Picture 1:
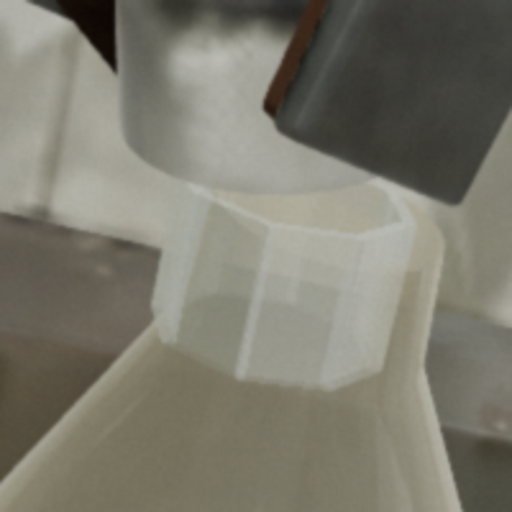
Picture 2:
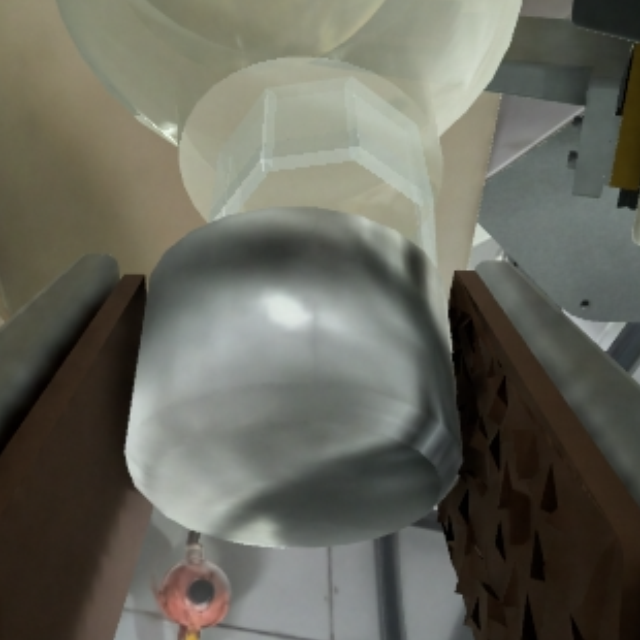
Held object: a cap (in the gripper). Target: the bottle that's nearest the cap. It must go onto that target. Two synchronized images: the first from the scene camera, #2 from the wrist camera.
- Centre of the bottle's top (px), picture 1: (299, 190)
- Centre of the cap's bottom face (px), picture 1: (272, 121)
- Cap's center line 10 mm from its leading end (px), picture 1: (272, 28)
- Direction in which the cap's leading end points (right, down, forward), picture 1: [-0.05, 0.81, 0.58]
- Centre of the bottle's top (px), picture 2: (326, 253)
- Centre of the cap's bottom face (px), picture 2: (297, 311)
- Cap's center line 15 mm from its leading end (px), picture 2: (294, 443)
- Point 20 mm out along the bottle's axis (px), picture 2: (333, 382)
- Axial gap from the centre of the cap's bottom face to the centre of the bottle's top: 6.4 mm
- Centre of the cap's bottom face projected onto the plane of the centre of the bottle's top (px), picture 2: (296, 274)
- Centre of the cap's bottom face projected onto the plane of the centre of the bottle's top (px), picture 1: (258, 181)
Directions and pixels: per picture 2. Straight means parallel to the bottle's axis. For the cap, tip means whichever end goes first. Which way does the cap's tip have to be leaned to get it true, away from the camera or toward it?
Away
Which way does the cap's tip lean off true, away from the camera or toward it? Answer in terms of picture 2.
Toward
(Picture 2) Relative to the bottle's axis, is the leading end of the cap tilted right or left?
Right
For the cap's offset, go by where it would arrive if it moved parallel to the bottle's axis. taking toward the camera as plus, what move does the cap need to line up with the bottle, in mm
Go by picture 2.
+2.6 mm
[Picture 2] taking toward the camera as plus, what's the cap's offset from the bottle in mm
-2.6 mm
